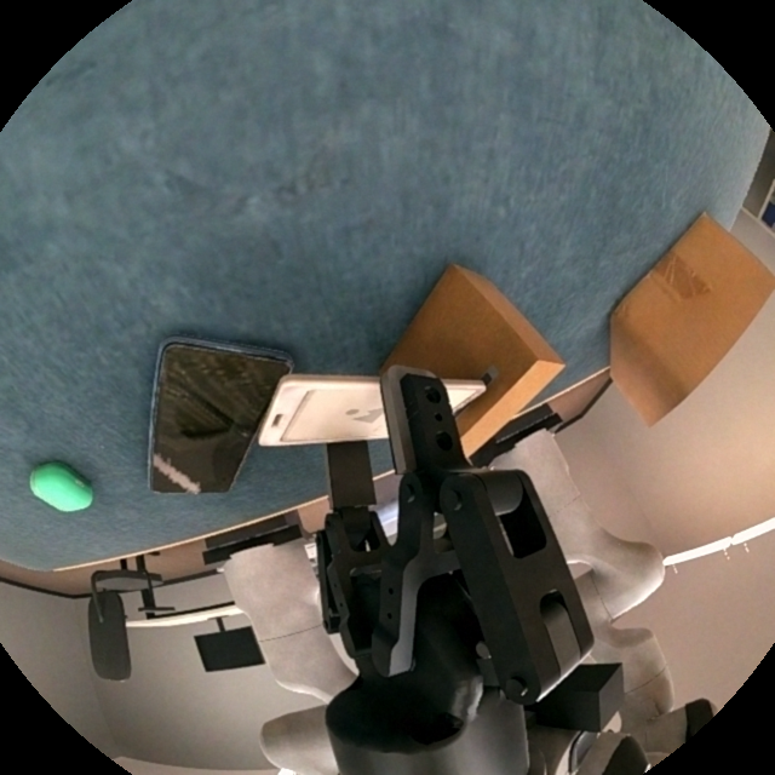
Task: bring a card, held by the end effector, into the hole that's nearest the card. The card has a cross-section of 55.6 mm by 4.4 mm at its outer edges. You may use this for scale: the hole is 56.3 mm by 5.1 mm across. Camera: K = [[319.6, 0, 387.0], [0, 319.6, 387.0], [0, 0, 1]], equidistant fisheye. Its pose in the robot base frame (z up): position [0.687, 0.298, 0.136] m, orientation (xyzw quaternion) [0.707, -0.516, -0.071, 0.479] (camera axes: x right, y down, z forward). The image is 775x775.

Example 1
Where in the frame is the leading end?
x=451, y=410
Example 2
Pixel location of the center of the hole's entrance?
x=456, y=411
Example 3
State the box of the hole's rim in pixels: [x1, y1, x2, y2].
[426, 371, 492, 444]
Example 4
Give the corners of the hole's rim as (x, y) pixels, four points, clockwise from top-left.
x=487, y=371, x=492, y=379, x=430, y=444, x=426, y=437
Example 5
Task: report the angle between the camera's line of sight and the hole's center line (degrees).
40.6°
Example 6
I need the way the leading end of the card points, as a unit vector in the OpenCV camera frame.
[0.84, 0.01, 0.54]
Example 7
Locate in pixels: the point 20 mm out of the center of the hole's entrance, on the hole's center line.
x=429, y=413
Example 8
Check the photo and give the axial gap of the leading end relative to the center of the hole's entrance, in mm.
3 mm
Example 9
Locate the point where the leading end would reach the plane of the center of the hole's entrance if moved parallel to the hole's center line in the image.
x=455, y=410
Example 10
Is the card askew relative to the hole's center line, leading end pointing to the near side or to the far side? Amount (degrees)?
near side, 4.3°
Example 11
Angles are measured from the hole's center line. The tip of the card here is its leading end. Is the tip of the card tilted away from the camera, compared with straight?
No
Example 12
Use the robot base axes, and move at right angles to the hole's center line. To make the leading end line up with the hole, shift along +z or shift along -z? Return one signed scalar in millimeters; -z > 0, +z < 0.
-1
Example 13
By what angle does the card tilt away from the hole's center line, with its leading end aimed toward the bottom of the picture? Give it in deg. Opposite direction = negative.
0.5
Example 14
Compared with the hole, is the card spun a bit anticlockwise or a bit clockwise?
clockwise
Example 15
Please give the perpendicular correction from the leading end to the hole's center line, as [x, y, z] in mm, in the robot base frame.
[0.3, 0.0, 1.0]
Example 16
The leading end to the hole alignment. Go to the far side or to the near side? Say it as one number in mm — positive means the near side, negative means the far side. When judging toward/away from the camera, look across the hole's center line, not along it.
1
